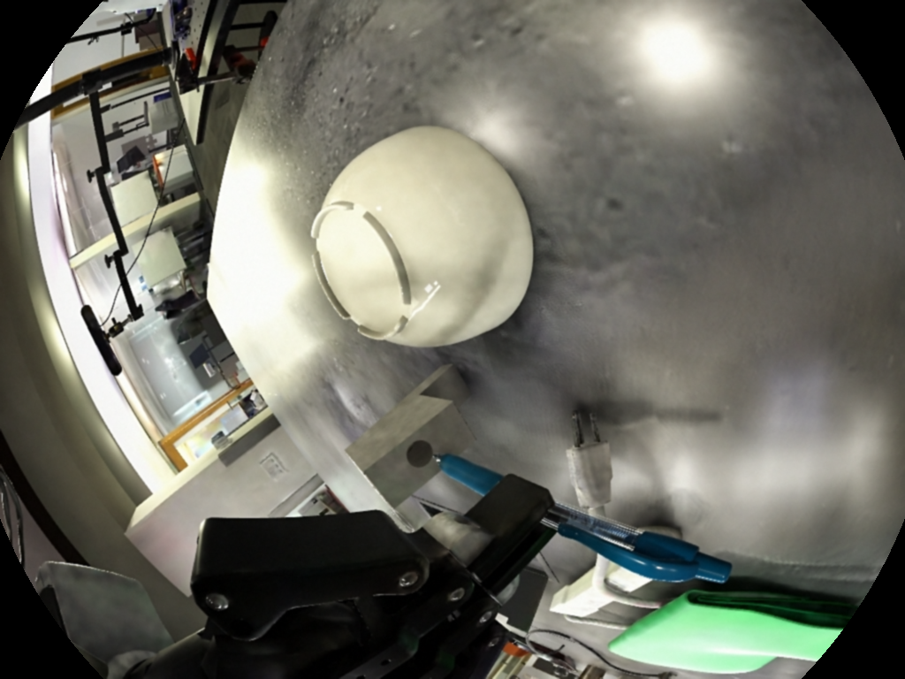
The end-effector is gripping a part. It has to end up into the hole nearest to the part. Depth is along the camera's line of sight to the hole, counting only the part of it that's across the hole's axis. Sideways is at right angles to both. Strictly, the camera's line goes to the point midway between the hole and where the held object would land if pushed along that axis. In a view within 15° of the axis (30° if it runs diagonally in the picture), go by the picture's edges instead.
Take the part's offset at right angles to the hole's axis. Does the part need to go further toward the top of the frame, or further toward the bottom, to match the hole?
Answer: Further toward the bottom
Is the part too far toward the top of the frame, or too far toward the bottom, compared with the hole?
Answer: Too far toward the top
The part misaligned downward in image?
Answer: No
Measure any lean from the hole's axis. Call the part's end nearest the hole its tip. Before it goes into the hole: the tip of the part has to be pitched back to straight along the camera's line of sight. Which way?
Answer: Away from the lens
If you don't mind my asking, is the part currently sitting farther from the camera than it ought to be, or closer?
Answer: farther
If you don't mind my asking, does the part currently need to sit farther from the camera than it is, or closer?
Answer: closer
